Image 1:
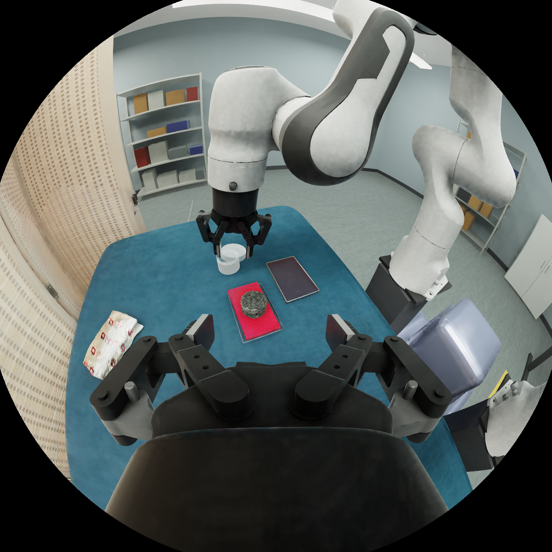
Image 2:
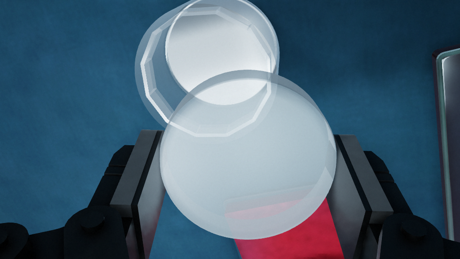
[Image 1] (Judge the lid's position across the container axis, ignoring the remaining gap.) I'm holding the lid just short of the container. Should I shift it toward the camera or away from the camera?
I should shift it away from the camera.

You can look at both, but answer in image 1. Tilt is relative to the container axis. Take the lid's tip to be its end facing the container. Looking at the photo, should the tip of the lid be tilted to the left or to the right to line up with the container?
To the right.

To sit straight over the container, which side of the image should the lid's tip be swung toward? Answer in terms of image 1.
Right

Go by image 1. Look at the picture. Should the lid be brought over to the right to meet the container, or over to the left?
left

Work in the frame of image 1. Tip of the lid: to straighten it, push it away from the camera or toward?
Away

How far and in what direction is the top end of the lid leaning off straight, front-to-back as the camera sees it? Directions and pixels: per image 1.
3° away from the camera

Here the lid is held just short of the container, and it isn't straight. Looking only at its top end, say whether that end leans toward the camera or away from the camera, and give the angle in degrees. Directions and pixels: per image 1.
Away from the camera, 3°
